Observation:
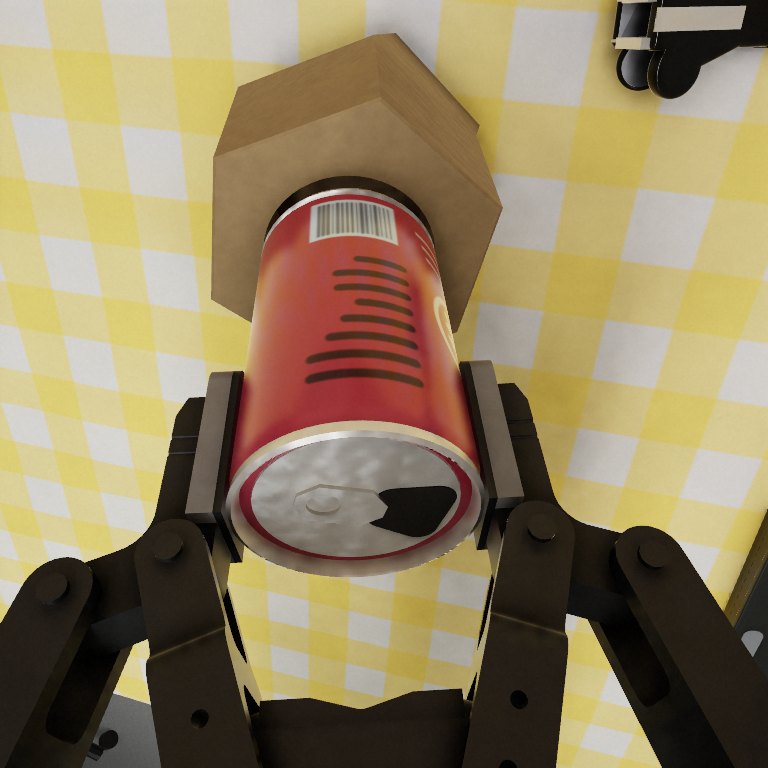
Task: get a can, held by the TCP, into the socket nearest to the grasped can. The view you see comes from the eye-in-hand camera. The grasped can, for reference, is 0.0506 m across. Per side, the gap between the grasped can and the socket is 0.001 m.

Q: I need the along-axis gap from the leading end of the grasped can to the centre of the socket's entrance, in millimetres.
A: 10.3
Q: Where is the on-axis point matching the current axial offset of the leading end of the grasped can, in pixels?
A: (350, 275)
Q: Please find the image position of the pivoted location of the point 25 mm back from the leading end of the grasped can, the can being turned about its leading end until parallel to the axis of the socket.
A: (349, 319)
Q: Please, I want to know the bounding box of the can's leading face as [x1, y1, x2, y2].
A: [262, 186, 434, 331]
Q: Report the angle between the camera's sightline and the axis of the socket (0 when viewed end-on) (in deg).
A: 33
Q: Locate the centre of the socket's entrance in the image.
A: (349, 256)
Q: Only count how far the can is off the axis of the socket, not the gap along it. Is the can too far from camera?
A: No
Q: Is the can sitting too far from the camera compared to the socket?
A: No
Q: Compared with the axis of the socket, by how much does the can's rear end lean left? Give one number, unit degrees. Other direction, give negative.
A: -1
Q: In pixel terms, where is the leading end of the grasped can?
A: (349, 265)
